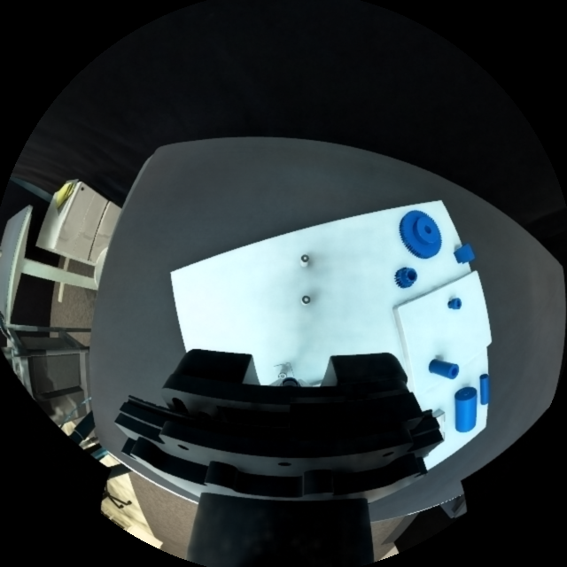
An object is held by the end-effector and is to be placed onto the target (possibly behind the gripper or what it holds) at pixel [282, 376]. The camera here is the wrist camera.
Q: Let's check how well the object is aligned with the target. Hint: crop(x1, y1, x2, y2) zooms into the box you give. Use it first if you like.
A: crop(240, 330, 340, 430)
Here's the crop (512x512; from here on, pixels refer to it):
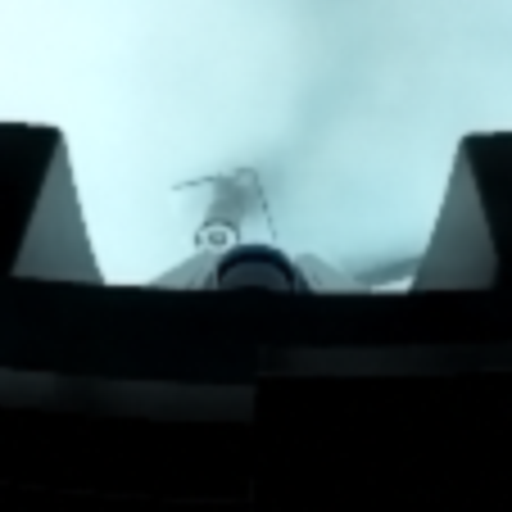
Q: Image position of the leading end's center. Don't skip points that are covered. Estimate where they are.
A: (254, 280)
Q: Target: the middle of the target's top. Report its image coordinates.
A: (217, 241)
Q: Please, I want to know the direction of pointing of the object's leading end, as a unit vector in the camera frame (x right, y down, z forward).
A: [0.06, 0.02, 1.00]
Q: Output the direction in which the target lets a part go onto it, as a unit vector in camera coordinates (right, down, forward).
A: [0.05, 0.16, 0.99]
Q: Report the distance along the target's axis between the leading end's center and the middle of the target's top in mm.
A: Hard to tell from this far: probably 4 to 25 mm. A closer look would help.
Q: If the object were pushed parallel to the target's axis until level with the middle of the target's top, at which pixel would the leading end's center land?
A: (257, 244)
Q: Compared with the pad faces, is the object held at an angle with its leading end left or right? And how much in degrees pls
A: Hard to tell from this view: probably between 10 degrees left and 37 degrees right. I'd look again from closer, or from another side.
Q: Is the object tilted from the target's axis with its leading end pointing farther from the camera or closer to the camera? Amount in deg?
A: Unclear from this view: somewhere between 27 degrees closer and 20 degrees farther. I'd look again from closer, or from another side.
